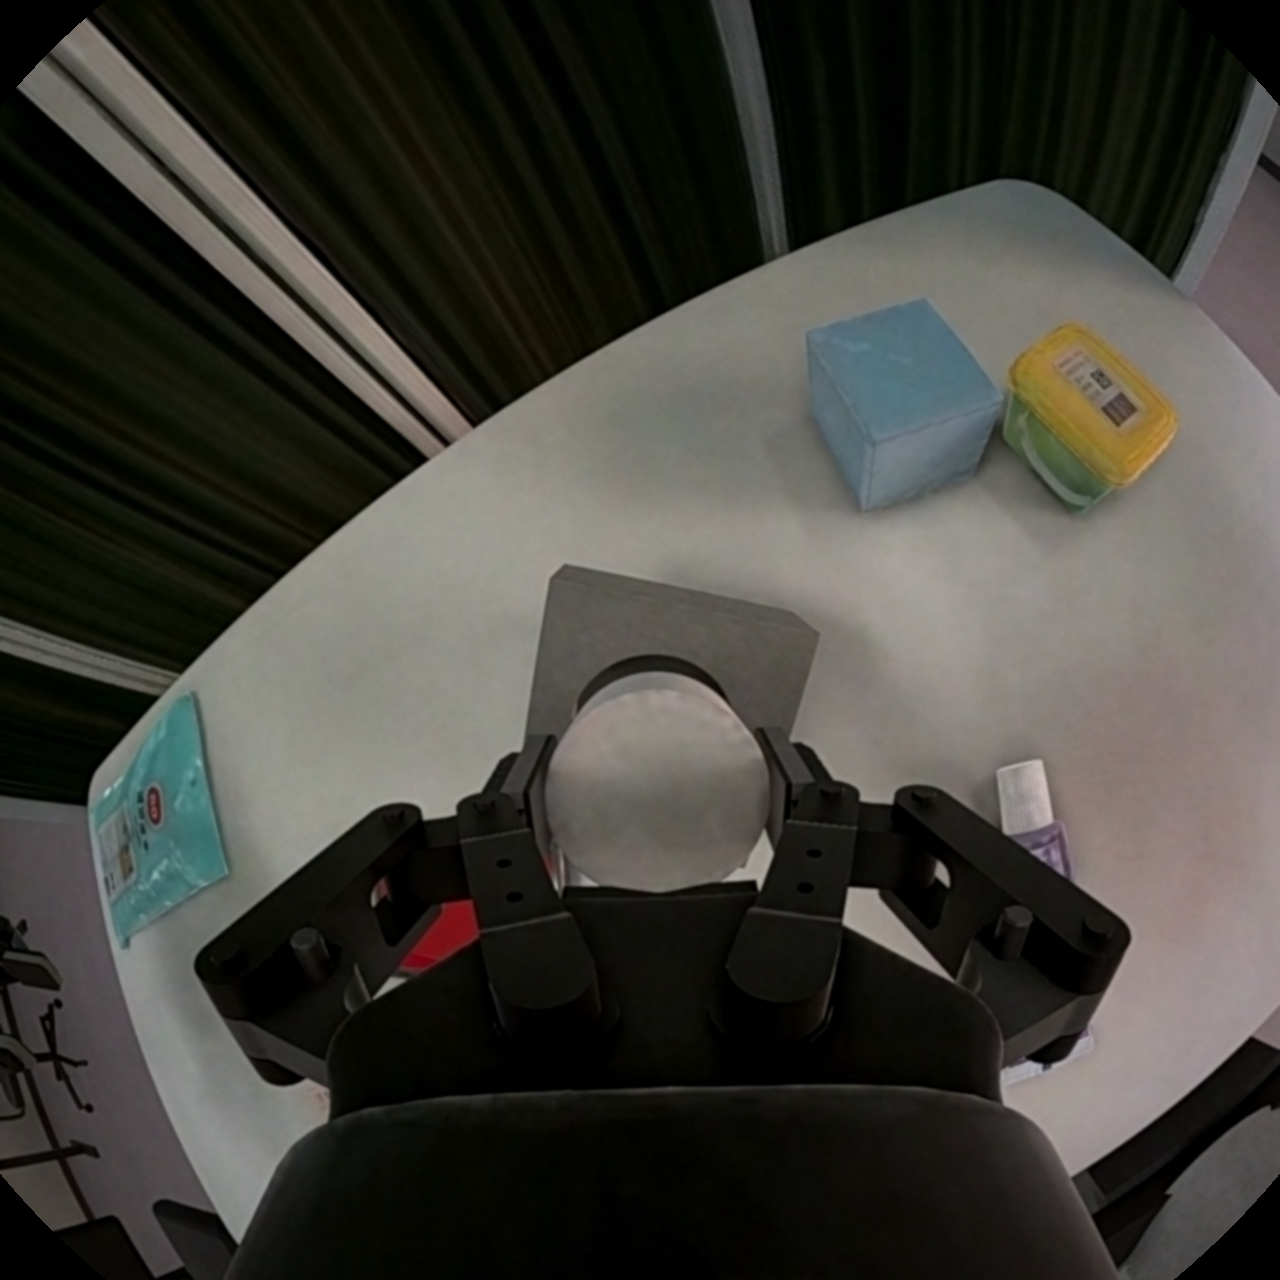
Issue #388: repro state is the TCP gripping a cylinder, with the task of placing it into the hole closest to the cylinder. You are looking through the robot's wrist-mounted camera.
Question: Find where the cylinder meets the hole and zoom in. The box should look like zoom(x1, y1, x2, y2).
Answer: zoom(420, 460, 810, 850)
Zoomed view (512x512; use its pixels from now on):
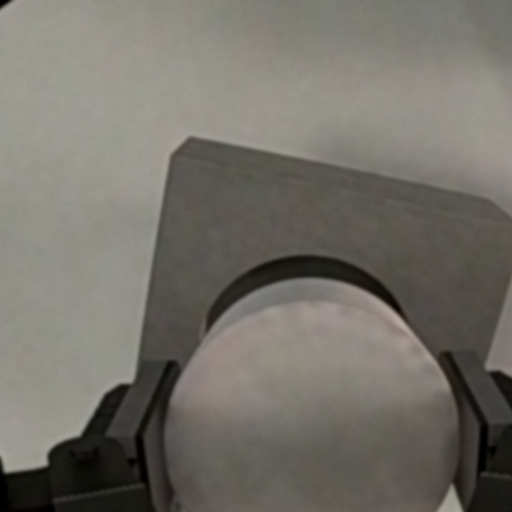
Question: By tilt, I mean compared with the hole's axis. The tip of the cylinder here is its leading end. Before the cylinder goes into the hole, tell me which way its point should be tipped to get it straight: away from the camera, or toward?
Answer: Toward
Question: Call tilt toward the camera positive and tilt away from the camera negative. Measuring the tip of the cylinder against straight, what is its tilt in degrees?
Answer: -11.4°
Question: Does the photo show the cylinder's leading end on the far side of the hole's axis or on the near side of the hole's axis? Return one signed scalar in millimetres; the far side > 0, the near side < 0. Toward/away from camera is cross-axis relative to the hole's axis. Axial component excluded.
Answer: -6
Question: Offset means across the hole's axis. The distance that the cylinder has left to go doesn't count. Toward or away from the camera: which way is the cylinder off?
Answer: Toward the camera
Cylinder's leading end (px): (309,395)
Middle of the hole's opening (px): (305,358)
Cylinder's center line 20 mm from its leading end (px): (311,421)
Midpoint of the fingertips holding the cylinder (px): (311,405)
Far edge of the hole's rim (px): (311,451)
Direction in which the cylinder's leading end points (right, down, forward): [0.01, -0.06, 1.00]
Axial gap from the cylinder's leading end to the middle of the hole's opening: 34 mm
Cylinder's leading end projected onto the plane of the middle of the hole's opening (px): (306,338)
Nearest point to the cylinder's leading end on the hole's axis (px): (308,418)
